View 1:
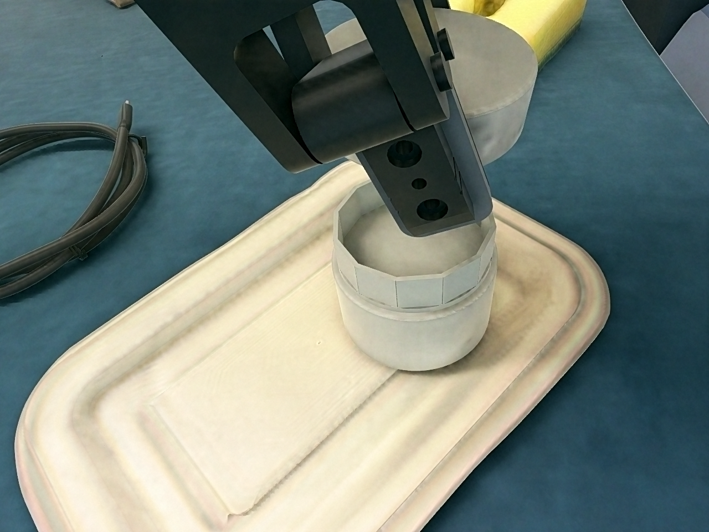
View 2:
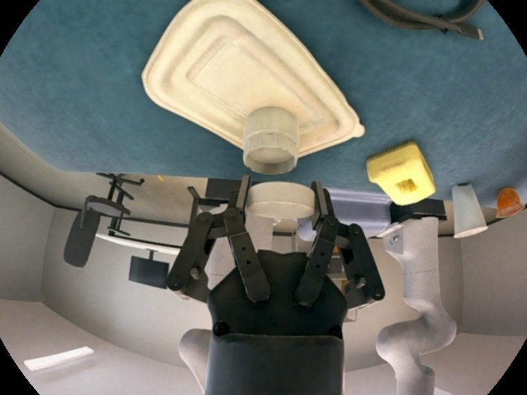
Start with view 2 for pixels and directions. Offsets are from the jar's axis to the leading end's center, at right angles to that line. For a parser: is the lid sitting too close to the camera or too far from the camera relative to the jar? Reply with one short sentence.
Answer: It is too far from the camera.
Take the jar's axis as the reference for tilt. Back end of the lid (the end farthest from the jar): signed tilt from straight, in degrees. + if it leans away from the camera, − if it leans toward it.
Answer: 5°
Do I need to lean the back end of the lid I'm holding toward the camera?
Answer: Yes.
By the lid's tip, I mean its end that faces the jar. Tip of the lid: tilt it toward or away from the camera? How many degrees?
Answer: Away, 5°
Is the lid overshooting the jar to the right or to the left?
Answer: right
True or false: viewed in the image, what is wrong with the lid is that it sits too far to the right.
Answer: True
